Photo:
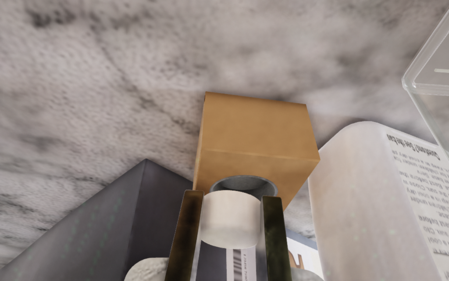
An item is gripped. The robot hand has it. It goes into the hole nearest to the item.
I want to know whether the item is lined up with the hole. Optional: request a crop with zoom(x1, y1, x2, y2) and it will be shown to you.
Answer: zoom(140, 110, 310, 280)
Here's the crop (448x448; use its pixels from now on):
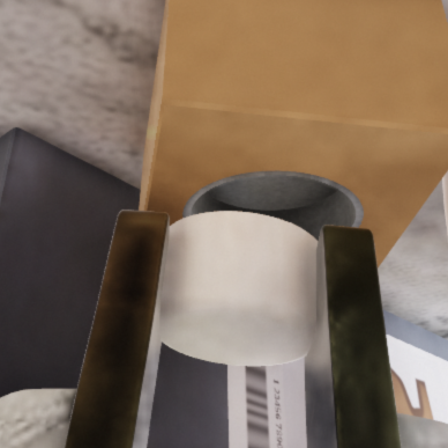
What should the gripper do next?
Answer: Swing the item's rear end 5° right, pivoting on its leading end. Move the item 5 mm right and 1 mm toward the camera. Then push it straight in.
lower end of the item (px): x=241, y=249
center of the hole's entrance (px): x=272, y=217
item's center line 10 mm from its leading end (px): x=236, y=313
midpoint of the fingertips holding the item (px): x=238, y=257
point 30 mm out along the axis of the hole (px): x=281, y=423
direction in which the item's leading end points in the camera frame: [0.09, -0.77, 0.64]
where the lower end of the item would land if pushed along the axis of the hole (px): x=241, y=222
